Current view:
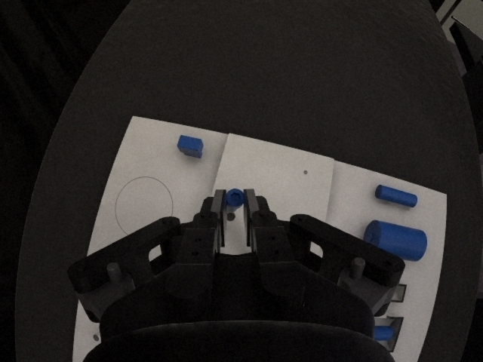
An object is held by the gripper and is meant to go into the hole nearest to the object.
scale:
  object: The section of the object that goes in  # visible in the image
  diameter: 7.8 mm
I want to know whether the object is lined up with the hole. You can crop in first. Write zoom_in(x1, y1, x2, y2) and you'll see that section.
zoom_in(190, 160, 290, 260)
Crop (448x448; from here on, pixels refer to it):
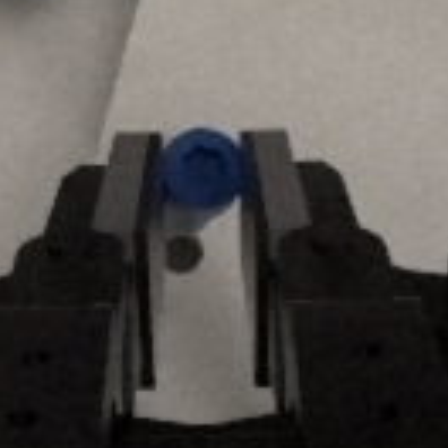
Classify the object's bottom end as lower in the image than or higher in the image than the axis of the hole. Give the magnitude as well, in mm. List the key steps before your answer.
Lower end at (189, 211), hole at (179, 250)
Gap along the axis ≈ 26.6 mm
Pushed straight in, it lands at (193, 231)
Its miss has a component of 18.9 px toward the top of the picture
Scale that way ≈ 5.17 px/mm
Offset = 18.9 / 5.17 = 3.7 mm
So: higher, 3.7 mm
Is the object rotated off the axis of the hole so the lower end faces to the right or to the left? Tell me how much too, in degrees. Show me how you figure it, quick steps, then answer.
Lower end at (189, 211)
20 mm back along its center line: (199, 179)
If it were straight, that would be at (185, 191)
The difference has a component of 13.6 px to the right
At about 6.7 px/mm, that's 13.6 / 6.7 = 2.0 mm
Its upper end leans asin(2.0 / 20) = 6° that way, so its lower end points to the left
So: left, 6°
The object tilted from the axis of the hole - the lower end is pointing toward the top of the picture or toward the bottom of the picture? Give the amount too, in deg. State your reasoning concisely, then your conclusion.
Lower end at (189, 211)
20 mm back along its center line: (199, 179)
If it were straight, that would be at (185, 191)
The difference has a component of 12.4 px toward the top of the picture
At about 6.55 px/mm, that's 12.4 / 6.55 = 1.9 mm
Its upper end leans asin(1.9 / 20) = 5° that way, so its lower end points toward the bottom of the picture
So: down, 5°
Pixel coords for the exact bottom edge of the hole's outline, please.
(179, 273)
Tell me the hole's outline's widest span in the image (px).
46 px
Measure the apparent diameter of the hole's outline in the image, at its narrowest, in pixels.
45 px
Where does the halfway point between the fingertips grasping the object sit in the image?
(202, 211)
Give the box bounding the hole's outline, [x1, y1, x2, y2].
[156, 227, 202, 273]
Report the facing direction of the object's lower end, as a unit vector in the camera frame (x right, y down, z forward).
[-0.11, 0.34, 0.93]
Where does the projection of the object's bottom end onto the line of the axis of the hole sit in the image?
(173, 232)
